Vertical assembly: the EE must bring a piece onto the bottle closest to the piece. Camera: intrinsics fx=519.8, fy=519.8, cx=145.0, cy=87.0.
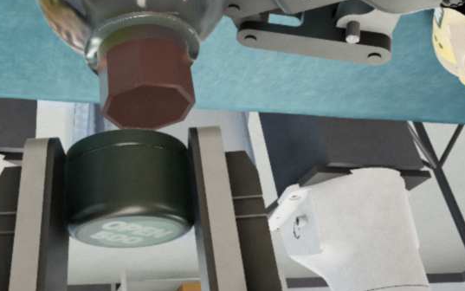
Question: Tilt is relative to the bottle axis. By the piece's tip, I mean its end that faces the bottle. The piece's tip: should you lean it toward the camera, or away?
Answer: away
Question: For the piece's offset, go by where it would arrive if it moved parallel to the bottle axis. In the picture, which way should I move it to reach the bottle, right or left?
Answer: right
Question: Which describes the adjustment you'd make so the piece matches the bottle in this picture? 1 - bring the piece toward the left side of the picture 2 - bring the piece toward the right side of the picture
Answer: 2
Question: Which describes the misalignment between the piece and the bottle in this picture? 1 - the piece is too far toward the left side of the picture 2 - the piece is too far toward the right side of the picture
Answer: 1
